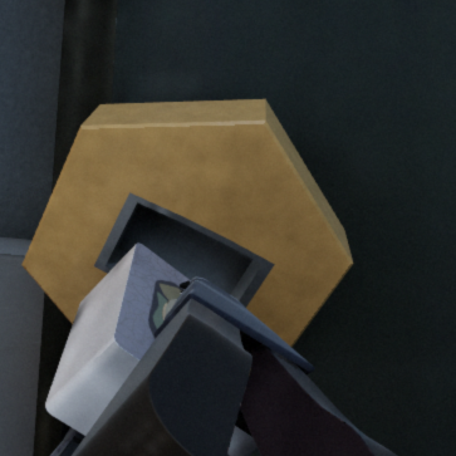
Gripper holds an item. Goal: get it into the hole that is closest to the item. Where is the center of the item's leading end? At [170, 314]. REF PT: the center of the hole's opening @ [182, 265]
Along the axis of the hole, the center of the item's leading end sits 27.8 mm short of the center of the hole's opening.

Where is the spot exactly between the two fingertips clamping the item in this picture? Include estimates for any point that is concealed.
[172, 354]
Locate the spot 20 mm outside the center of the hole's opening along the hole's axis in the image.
[173, 304]
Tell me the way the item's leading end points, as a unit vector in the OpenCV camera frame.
[0.02, -0.47, 0.88]
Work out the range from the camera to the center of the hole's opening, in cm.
17.2 cm
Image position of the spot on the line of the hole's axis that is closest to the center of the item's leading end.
[169, 322]
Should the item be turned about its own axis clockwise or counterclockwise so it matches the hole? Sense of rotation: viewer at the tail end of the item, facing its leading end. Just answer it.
Counterclockwise
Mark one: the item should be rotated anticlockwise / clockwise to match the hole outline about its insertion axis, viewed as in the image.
anticlockwise
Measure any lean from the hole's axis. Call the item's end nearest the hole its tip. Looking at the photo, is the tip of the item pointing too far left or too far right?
It's pointing too far left.
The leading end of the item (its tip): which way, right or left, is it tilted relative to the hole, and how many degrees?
Left, 4°
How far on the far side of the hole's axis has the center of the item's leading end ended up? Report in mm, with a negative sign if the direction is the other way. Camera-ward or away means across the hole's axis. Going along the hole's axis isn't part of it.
-2.3
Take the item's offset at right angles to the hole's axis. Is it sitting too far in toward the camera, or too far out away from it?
Too far in toward the camera
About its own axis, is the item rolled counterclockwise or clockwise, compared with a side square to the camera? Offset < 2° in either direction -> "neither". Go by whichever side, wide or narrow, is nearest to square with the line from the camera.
Clockwise
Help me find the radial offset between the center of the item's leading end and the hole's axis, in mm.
2.3
